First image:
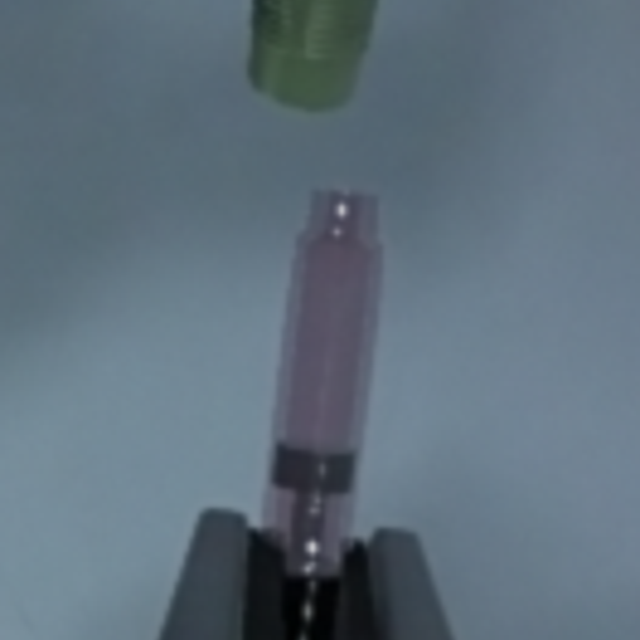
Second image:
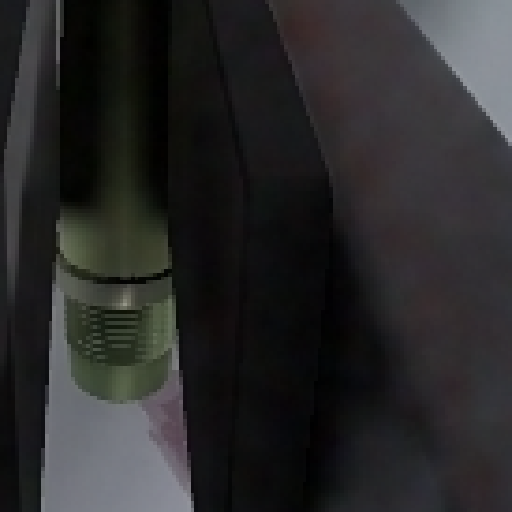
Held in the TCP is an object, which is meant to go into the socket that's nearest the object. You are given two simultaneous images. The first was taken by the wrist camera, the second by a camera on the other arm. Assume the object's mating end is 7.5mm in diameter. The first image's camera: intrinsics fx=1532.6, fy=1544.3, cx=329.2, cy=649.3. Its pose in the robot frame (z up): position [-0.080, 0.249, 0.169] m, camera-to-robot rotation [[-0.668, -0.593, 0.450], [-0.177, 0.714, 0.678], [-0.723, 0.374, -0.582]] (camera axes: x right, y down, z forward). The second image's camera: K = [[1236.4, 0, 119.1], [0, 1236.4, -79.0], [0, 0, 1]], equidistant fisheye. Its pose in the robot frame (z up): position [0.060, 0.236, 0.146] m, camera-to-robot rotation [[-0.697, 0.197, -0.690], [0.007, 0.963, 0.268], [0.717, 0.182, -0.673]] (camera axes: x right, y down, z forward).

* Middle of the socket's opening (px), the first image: [301, 86]
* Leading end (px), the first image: [346, 191]
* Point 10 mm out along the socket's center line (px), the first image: [282, 206]
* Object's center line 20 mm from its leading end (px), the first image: [316, 449]
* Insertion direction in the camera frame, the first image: [0.17, -0.71, -0.69]
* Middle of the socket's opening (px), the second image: [120, 373]
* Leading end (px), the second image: [166, 391]
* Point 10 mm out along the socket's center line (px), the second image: [120, 462]
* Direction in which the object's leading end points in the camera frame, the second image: [-0.44, -0.84, -0.30]
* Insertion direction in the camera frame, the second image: [0.00, -0.96, -0.28]
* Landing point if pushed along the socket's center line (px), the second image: [168, 341]
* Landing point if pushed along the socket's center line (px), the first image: [360, 122]

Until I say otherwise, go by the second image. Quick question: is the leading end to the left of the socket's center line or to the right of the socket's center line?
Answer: Right

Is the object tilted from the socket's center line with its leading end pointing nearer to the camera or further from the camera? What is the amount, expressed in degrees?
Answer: 4° nearer

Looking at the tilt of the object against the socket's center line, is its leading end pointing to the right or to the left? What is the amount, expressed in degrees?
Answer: 26° left

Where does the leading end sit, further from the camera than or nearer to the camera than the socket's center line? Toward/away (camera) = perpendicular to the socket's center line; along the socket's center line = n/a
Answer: Further

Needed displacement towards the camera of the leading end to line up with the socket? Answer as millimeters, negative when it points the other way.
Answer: 5
